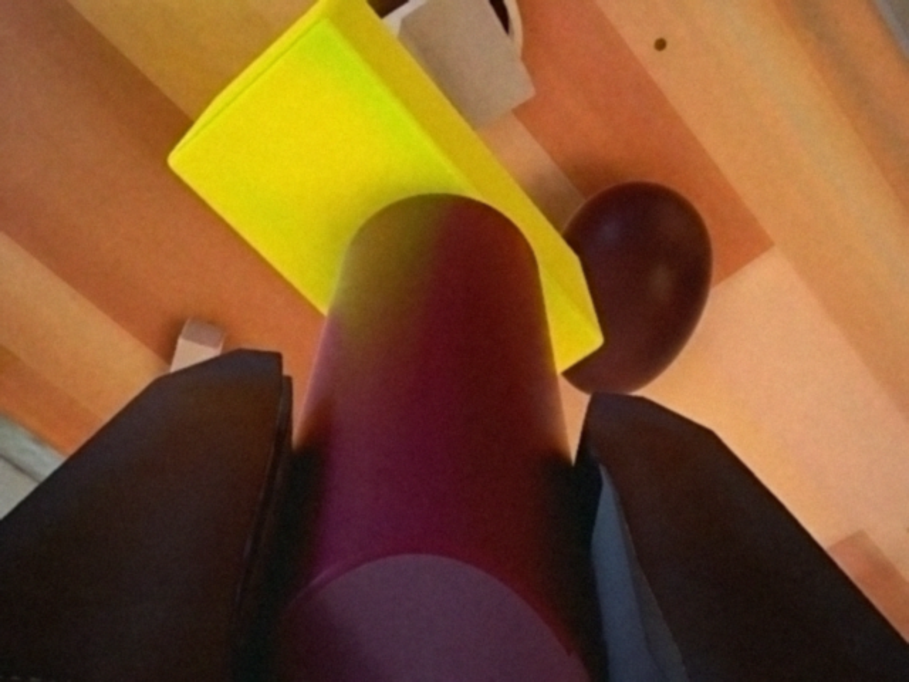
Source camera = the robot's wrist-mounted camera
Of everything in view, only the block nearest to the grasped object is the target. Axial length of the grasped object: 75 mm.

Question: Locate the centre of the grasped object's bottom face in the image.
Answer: (439, 284)

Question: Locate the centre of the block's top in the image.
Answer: (399, 260)

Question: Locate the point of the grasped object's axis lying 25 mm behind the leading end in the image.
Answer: (434, 390)

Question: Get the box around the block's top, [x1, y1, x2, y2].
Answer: [159, 11, 609, 446]

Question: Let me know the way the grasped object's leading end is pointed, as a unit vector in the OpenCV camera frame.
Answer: [0.01, -0.52, 0.85]

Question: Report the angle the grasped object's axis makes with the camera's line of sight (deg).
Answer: 28

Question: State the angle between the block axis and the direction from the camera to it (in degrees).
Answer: 26

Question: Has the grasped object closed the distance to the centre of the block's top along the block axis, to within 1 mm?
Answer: No

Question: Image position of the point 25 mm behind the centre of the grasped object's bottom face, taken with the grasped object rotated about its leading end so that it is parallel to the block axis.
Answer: (439, 390)

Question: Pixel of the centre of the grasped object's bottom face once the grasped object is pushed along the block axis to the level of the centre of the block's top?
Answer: (439, 273)

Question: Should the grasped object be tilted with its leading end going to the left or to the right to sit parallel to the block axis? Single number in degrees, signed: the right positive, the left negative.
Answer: -1

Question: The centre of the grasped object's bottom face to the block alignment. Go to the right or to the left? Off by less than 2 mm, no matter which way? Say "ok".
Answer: Left

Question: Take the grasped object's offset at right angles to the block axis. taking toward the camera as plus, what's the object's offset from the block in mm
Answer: -1.7 mm

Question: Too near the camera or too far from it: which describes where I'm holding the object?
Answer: Too far from it.

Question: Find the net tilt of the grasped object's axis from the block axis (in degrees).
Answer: 1
